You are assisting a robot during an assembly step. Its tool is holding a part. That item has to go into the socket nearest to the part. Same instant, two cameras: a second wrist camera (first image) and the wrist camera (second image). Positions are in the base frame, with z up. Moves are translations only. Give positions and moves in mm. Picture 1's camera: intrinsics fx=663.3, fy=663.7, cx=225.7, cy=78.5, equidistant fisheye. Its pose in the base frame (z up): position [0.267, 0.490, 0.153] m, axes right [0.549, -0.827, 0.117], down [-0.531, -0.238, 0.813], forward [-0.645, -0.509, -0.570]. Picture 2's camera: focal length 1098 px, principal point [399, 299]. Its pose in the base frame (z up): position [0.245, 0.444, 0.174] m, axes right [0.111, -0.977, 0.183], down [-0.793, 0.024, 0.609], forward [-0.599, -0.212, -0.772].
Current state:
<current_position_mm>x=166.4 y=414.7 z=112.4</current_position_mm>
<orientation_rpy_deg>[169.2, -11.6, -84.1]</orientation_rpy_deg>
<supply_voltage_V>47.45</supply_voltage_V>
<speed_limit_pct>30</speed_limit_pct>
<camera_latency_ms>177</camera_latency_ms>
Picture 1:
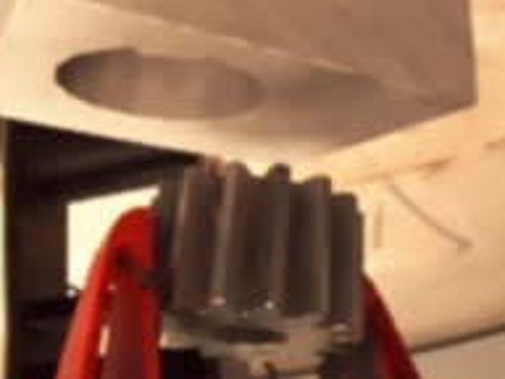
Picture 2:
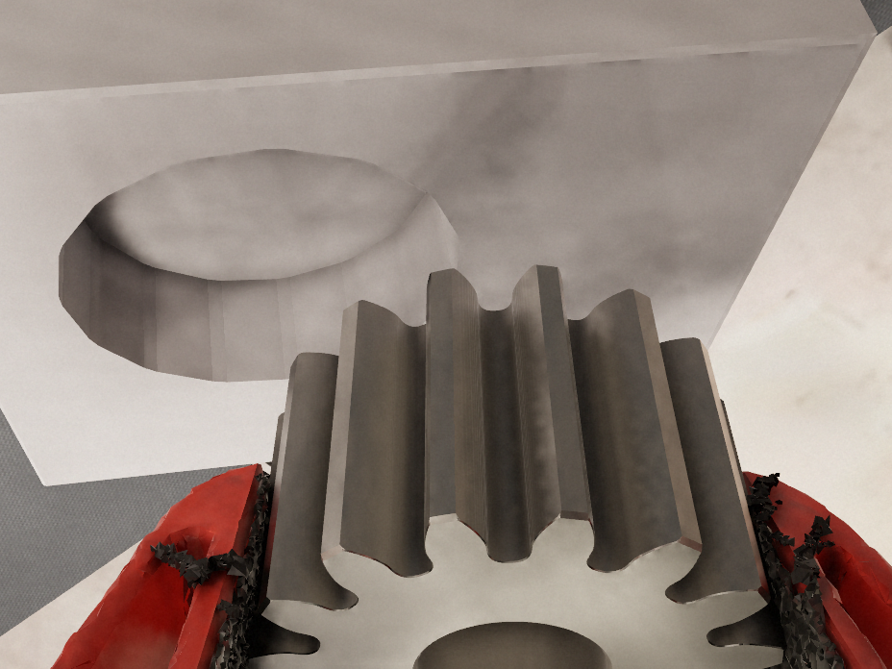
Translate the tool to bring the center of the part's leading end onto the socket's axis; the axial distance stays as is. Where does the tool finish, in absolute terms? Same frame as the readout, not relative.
x=159.8 y=435.1 z=110.2
